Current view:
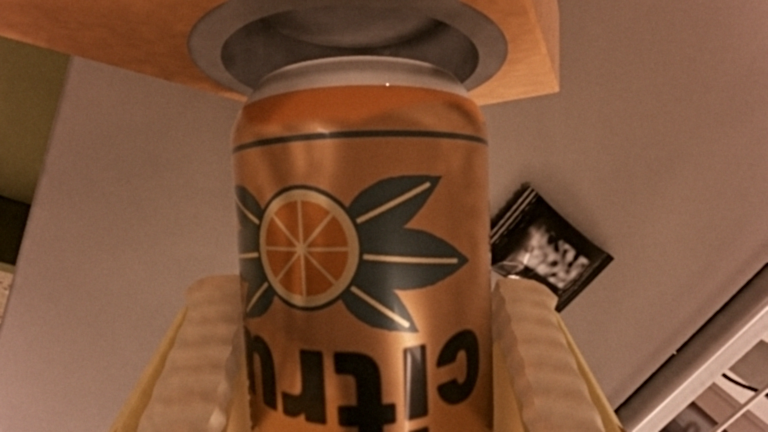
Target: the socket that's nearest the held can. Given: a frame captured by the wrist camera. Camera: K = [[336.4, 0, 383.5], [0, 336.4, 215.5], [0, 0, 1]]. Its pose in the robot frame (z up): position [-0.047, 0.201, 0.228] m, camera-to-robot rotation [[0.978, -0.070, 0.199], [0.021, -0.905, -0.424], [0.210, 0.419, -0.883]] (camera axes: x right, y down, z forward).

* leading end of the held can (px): [359, 94]
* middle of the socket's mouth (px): [354, 75]
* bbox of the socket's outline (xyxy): [220, 5, 479, 108]
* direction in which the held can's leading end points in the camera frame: [-0.04, -1.00, -0.07]
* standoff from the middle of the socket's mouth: 7 mm
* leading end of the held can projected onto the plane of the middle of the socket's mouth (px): [359, 69]
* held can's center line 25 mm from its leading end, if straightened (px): [362, 188]

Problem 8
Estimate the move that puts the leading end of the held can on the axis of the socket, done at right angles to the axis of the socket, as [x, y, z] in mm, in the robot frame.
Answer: [-0.9, -1.5, -3.8]

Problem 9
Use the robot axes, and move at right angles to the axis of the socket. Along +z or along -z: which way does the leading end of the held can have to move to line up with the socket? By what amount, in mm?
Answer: -z, 4 mm

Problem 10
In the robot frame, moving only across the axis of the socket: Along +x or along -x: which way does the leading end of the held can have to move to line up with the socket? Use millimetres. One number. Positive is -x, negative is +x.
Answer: 1

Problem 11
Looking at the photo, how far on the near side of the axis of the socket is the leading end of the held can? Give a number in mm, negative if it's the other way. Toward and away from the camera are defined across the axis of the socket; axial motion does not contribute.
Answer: 4

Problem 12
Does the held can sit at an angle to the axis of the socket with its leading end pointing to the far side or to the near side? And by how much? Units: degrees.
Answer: near side, 1°

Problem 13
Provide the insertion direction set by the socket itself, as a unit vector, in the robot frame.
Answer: [0.04, 0.92, -0.38]
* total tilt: 2°
